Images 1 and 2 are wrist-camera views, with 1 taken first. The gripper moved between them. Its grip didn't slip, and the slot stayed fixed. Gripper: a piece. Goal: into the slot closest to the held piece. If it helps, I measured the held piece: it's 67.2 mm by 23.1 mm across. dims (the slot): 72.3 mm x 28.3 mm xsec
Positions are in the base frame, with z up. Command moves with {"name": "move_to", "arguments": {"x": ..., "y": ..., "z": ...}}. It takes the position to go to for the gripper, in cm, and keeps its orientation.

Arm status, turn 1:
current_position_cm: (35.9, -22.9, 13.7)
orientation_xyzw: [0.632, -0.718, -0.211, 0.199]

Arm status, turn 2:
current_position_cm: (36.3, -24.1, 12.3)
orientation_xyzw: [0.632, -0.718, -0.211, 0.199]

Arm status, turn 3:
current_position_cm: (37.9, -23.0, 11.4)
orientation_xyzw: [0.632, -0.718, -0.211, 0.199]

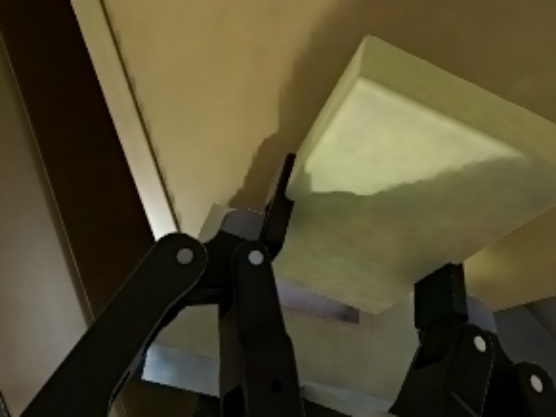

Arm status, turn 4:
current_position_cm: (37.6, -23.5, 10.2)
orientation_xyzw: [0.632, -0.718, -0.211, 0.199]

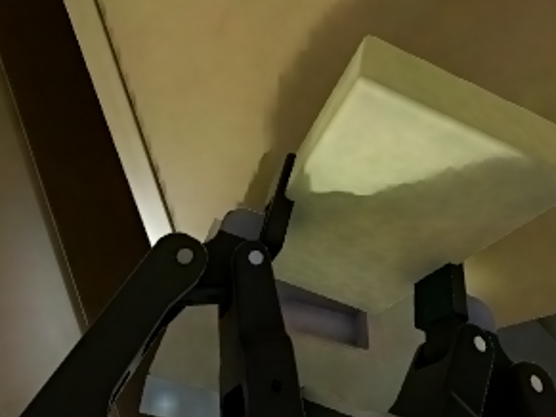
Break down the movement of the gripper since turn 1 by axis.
(1.7, -0.6, -3.5)
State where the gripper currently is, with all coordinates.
(37.6, -23.5, 10.2)
